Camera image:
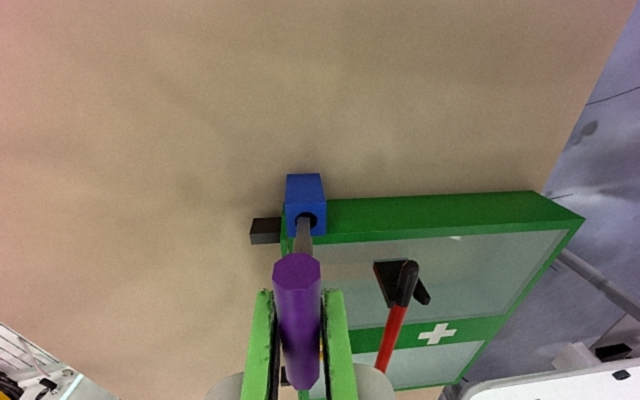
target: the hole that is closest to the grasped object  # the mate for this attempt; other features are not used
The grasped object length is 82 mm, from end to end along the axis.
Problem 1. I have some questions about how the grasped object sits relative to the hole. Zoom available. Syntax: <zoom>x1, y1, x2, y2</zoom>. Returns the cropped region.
<zoom>260, 150, 360, 250</zoom>
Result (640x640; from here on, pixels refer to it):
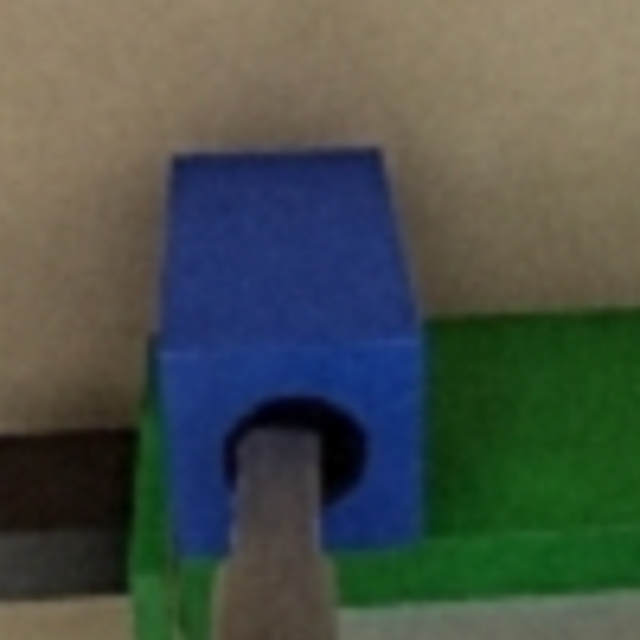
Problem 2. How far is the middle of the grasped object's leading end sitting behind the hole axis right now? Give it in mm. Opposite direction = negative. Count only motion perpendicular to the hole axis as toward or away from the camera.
-3
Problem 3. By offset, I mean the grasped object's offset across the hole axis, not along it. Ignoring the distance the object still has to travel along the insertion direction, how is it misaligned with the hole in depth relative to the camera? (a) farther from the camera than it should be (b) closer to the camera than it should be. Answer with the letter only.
b
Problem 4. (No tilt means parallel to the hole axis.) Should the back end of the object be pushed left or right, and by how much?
Right, 3°
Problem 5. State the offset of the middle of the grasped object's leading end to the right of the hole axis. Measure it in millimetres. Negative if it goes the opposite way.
-2
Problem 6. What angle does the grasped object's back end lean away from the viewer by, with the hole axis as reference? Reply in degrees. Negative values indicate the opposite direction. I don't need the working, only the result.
-1
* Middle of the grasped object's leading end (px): [280, 448]
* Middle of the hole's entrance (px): [295, 456]
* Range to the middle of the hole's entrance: 15.6 cm
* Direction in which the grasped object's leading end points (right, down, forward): [-0.05, -0.51, 0.86]
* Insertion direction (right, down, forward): [-0.10, -0.52, 0.85]
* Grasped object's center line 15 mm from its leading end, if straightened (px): [286, 540]
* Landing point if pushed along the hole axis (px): [279, 435]
